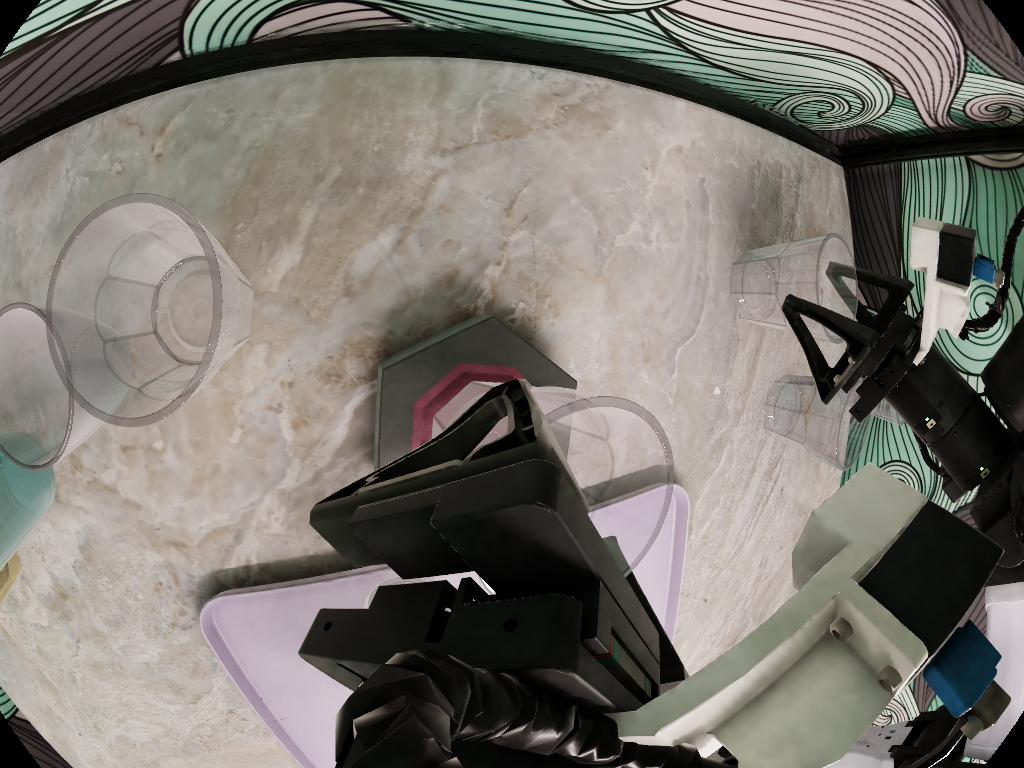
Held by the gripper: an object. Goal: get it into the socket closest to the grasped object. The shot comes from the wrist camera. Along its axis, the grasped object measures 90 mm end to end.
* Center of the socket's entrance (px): (481,434)
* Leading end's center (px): (488,440)
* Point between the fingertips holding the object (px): (562,476)
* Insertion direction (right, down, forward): [-0.36, -0.16, 0.92]
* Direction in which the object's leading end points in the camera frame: [-0.42, -0.18, 0.89]
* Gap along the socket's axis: 4.6 mm
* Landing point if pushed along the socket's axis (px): (485,437)
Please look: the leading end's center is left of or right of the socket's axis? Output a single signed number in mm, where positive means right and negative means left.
2.1
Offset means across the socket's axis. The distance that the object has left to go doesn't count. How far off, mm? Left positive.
-2.1 mm
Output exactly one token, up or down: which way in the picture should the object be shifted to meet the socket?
up
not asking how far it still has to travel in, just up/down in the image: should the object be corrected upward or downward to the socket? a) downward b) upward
b
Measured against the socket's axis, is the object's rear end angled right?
Yes
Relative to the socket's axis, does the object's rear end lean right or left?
Right
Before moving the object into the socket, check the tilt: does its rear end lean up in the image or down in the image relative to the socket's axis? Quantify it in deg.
1.8° down
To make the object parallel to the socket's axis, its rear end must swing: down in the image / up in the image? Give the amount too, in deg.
1.8° up
